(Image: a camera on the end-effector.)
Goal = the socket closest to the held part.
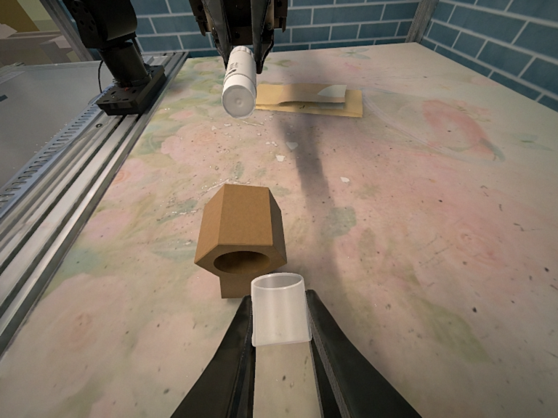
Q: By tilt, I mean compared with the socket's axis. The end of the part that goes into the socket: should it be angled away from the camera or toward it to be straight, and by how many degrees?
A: Away from the camera, 2°

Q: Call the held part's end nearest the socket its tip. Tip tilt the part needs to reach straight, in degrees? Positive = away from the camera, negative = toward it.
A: +2°

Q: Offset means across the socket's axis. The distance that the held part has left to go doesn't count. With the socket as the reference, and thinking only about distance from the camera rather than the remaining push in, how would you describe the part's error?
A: Closer to the camera than the target

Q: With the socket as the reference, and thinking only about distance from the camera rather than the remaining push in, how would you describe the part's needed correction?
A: Further from the camera

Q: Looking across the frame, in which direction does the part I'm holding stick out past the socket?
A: To the right.

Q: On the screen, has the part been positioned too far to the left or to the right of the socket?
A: It has been positioned too far to the right.
